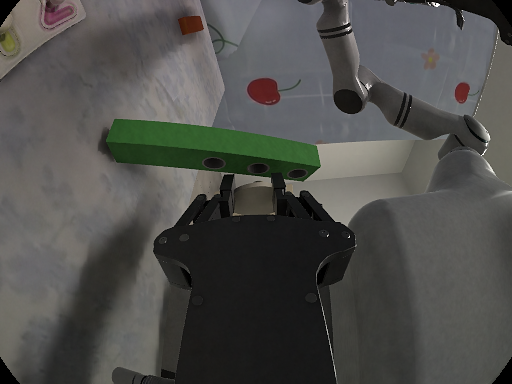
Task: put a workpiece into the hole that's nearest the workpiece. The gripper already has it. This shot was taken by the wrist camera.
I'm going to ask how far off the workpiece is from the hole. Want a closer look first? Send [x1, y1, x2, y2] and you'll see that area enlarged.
[210, 130, 310, 230]
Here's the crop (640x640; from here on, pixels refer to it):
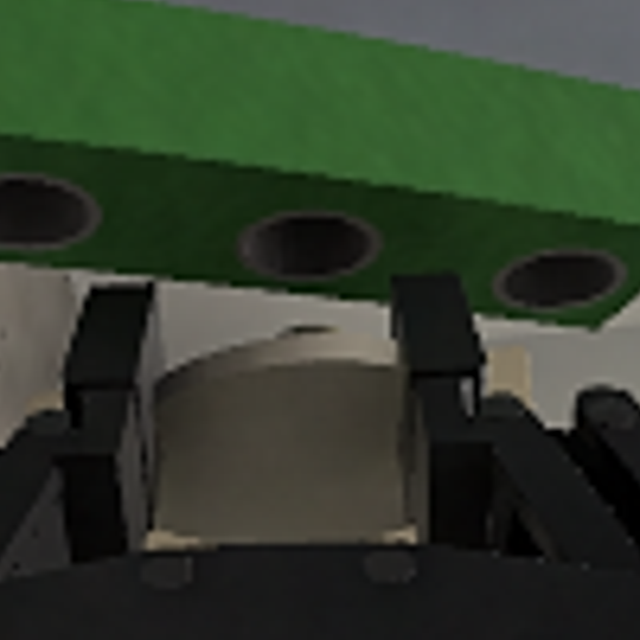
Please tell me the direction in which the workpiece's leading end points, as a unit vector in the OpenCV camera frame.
[-0.03, -0.88, 0.47]
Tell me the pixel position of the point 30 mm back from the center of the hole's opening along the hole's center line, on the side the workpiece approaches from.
(318,485)
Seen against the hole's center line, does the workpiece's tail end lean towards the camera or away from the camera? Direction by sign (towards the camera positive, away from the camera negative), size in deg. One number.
6
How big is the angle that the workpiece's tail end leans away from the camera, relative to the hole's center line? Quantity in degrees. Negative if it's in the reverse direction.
-6
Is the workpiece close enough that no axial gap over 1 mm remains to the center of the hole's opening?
no
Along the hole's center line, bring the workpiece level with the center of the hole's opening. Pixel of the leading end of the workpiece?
(307,247)
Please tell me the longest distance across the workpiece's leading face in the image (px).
92
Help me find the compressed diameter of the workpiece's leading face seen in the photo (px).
47
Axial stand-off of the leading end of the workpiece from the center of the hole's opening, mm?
12 mm
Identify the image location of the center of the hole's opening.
(308,247)
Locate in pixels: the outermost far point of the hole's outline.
(309,276)
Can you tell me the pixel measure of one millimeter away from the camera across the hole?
4.0
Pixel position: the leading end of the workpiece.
(310,339)
